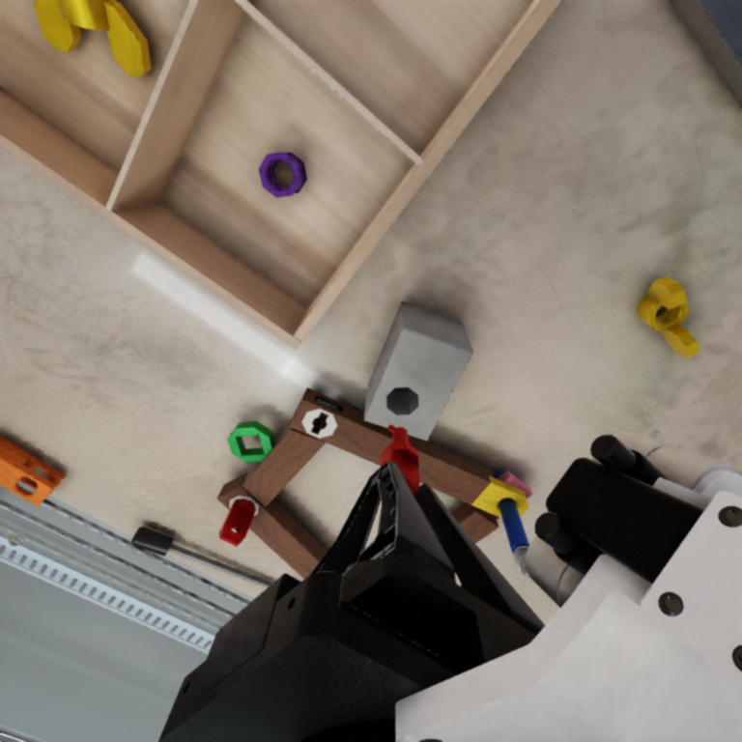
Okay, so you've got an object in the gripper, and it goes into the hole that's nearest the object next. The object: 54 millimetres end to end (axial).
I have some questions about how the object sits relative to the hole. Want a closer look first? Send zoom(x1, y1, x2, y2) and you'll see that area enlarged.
zoom(330, 360, 470, 500)
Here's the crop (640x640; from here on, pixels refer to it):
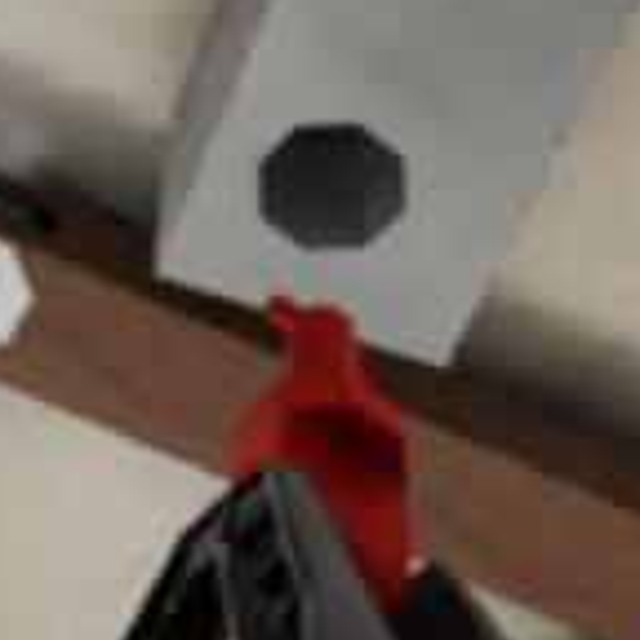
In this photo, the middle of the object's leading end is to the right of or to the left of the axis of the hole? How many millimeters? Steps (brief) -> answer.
Leading end at (321, 325), hole at (331, 188)
Gap along the axis ≈ 27.9 mm
Pushed straight in, it lands at (319, 199)
Its miss has a component of 11.9 px to the left
Scale that way ≈ 7.69 px/mm
Offset = 11.9 / 7.69 = 1.5 mm
Answer: 1.5 mm left
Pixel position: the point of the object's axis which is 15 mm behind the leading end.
(320, 405)
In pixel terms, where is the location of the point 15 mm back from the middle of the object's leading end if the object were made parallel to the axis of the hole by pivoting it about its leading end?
(322, 406)
